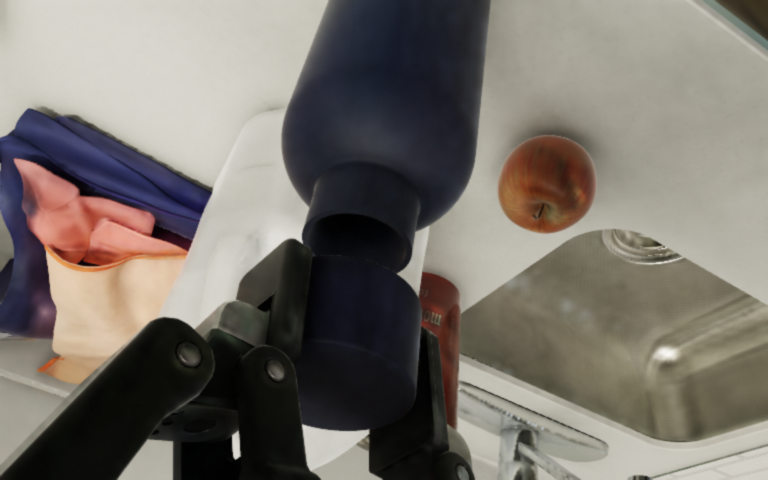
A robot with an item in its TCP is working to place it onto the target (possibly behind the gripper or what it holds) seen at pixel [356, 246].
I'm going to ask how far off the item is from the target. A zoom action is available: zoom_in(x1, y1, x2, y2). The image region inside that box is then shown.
zoom_in(90, 10, 560, 480)
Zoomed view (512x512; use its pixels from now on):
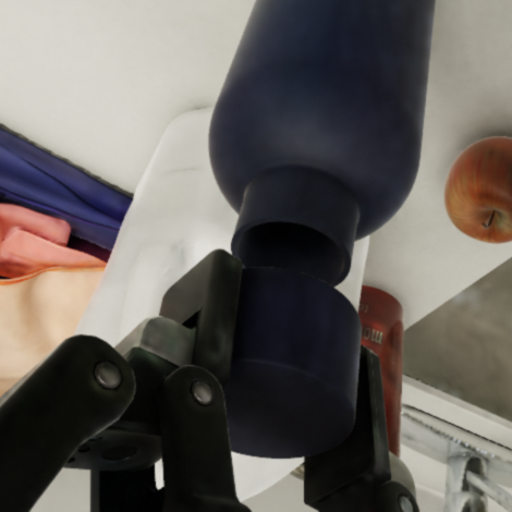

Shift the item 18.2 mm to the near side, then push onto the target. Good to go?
Not yet. That move goes the wrong way. Tilt the item's tail end 2 degrees left and 5 degrees to the far side, pivoting on its leading end. Shift the item 18.2 mm to the far side. Then slide it straight on.
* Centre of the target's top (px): [290, 258]
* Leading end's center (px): [276, 322]
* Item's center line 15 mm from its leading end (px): [267, 372]
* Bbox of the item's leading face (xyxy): [191, 264, 361, 370]
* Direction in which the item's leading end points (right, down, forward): [0.10, -0.72, 0.68]
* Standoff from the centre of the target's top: 34.3 mm
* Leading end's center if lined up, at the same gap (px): [267, 356]
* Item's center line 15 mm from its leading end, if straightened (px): [264, 375]
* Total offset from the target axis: 18.2 mm
